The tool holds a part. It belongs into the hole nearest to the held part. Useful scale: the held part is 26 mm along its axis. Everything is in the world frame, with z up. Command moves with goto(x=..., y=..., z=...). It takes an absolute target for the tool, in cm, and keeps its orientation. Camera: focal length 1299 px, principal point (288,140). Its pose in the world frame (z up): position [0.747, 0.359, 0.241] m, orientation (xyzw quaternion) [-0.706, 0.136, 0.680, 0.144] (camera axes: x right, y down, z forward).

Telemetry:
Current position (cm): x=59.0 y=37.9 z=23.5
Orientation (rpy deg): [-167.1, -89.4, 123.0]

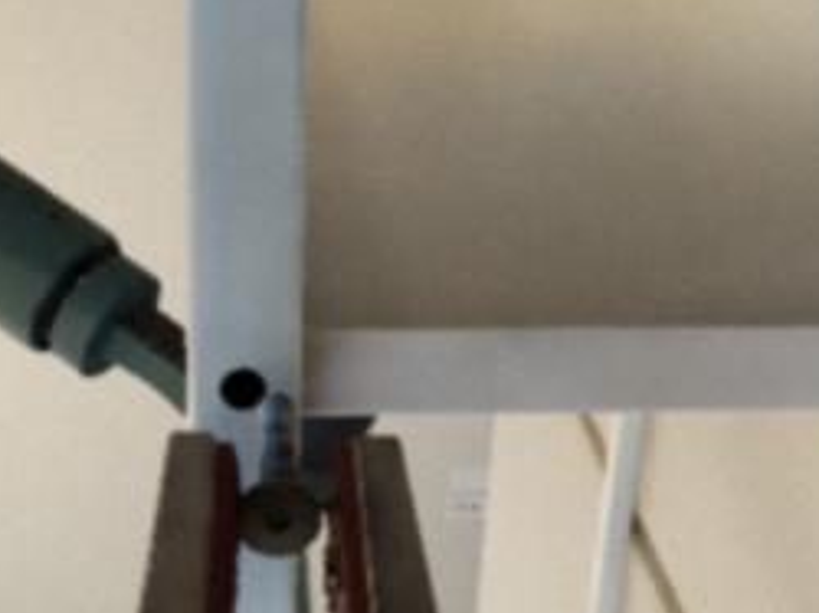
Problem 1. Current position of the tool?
x=59.0 y=37.9 z=23.5

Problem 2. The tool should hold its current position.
goto(x=59.0, y=37.9, z=23.5)

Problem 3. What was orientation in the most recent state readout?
[-167.1, -89.4, 123.0]

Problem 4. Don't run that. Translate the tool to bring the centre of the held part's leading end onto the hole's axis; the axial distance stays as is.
goto(x=59.1, y=38.0, z=23.9)
